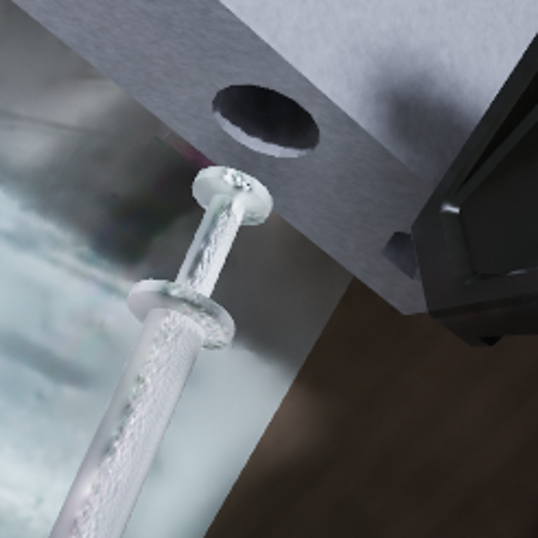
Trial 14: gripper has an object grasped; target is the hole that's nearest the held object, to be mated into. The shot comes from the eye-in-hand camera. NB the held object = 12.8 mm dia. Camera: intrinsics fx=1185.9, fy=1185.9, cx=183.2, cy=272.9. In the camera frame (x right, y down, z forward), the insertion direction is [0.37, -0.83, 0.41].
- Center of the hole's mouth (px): [265, 122]
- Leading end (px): [234, 191]
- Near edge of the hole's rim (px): [278, 91]
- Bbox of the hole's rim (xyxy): [212, 84, 319, 157]
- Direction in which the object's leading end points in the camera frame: [0.36, -0.83, 0.43]

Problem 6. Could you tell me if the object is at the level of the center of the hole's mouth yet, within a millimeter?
No
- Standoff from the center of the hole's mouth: 8.4 mm
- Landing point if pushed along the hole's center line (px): [257, 137]
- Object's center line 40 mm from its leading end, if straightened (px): [104, 488]
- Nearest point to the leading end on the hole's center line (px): [241, 177]

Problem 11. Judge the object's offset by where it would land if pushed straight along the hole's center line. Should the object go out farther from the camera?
No

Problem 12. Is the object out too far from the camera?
Yes

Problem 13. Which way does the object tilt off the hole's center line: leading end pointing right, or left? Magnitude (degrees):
0 deg
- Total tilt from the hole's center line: 1 deg
